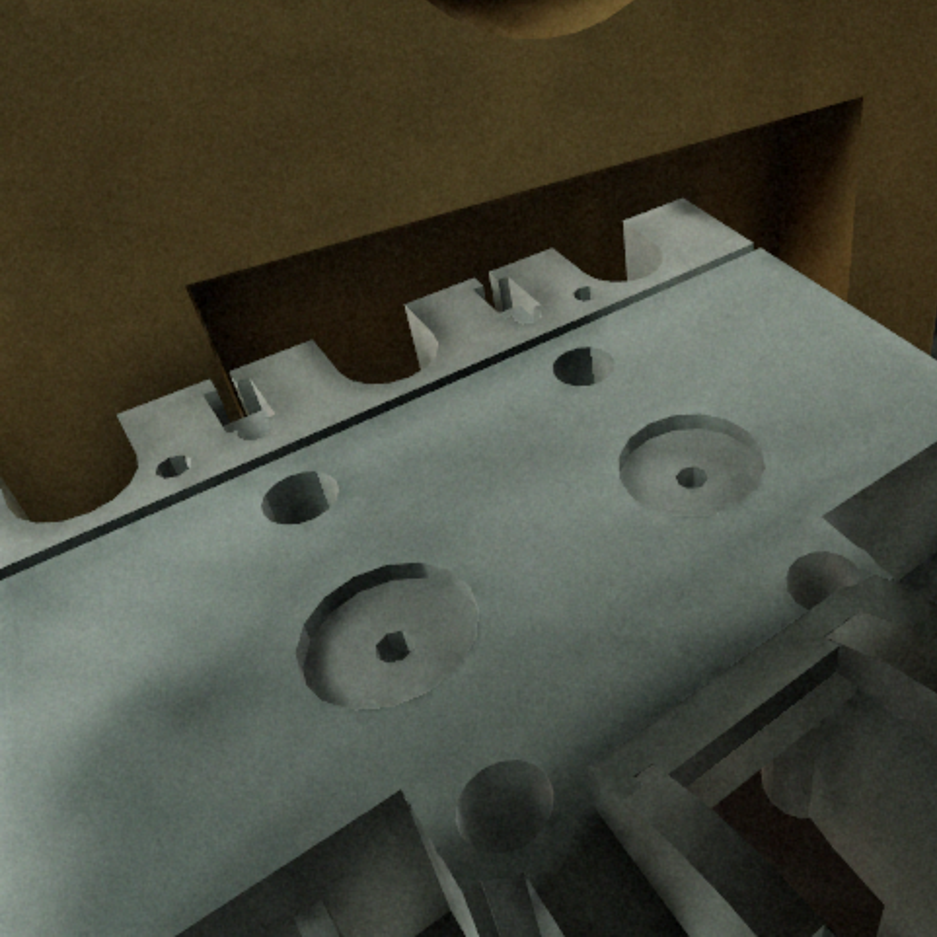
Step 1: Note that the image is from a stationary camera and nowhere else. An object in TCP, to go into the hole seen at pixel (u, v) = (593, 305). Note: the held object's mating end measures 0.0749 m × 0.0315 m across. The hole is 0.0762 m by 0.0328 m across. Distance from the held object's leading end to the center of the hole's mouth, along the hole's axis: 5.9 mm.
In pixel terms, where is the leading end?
[394, 442]

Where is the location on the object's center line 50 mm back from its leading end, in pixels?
[693, 811]

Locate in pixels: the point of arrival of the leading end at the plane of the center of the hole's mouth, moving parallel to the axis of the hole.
[377, 411]

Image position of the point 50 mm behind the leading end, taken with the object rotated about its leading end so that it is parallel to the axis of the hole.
[622, 851]

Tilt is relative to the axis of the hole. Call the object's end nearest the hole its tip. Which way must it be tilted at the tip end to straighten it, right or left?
right

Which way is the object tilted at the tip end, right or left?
Left

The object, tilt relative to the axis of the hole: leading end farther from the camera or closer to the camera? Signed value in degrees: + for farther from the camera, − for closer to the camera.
-4

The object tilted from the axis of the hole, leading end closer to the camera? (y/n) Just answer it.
Yes

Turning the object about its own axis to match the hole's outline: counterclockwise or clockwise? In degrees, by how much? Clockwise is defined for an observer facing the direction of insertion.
0°

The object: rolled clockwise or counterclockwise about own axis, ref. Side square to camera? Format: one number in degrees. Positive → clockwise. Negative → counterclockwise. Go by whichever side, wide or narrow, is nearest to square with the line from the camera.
16

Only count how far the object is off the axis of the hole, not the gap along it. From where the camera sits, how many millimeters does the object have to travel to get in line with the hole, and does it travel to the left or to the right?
25.8 mm, to the right

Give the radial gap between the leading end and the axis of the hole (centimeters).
2.63 cm
